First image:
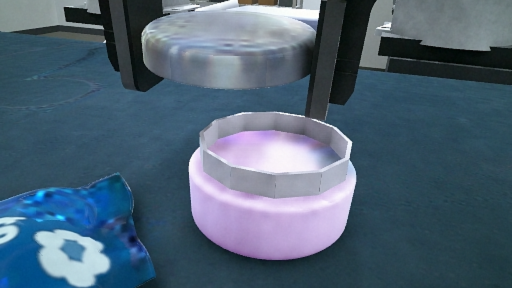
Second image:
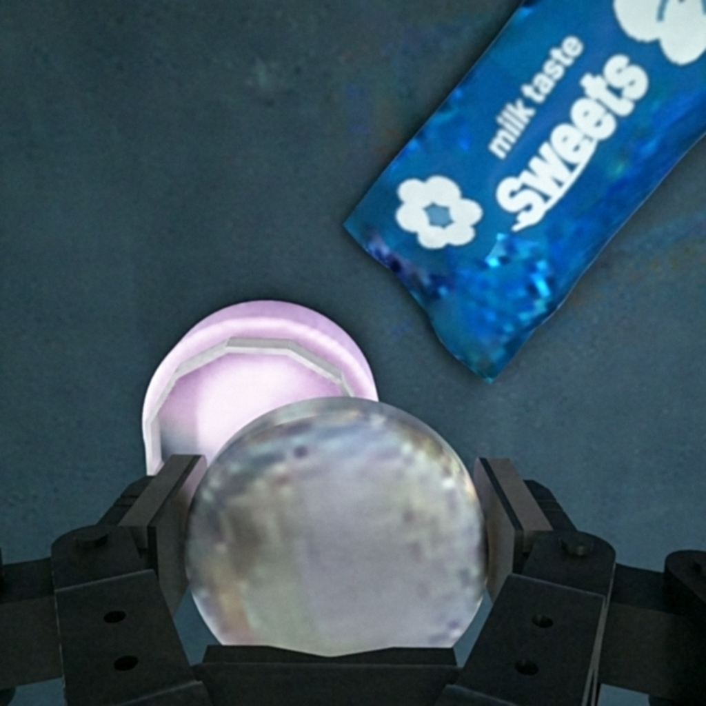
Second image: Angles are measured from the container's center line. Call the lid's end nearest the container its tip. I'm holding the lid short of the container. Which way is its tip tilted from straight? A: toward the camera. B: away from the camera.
B
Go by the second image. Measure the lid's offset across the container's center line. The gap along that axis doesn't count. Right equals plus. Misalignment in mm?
20 mm
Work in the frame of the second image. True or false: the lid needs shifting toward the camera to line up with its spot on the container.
True
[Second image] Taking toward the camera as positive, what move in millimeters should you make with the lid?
4 mm
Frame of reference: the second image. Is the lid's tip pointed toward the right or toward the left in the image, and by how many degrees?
Toward the right, 1.8°
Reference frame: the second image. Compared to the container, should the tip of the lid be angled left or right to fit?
Left.
